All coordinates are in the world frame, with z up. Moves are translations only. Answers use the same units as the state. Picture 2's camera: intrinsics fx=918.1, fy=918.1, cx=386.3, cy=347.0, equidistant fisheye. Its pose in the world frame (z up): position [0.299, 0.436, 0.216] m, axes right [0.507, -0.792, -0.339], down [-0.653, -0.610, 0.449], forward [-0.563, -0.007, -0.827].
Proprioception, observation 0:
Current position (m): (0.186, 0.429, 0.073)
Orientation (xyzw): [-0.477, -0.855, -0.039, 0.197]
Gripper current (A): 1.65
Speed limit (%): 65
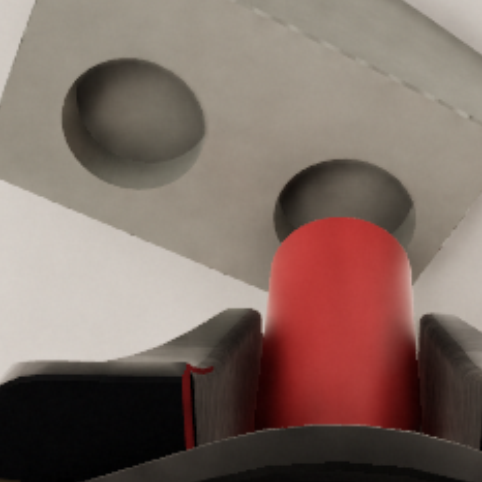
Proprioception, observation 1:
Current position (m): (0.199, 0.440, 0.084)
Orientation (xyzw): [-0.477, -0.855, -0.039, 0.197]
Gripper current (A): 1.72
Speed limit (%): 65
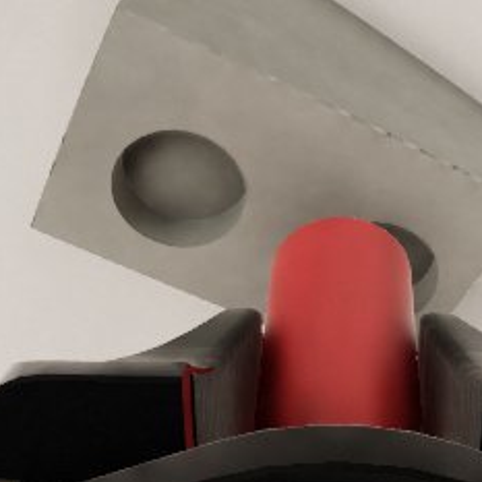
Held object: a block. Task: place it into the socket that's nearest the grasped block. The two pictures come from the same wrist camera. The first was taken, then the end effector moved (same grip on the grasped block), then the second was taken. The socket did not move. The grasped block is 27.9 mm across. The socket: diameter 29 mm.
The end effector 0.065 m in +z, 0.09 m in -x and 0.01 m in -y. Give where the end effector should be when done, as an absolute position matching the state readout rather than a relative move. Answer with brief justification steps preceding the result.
Now at (0.199, 0.440, 0.084)
Move by (-0.090, -0.010, 0.065)
x: 0.199 - 0.090 = 0.109
y: 0.440 - 0.010 = 0.430
z: 0.084 + 0.065 = 0.149
So: (0.109, 0.430, 0.149)

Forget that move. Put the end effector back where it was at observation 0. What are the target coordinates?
(0.186, 0.429, 0.073)
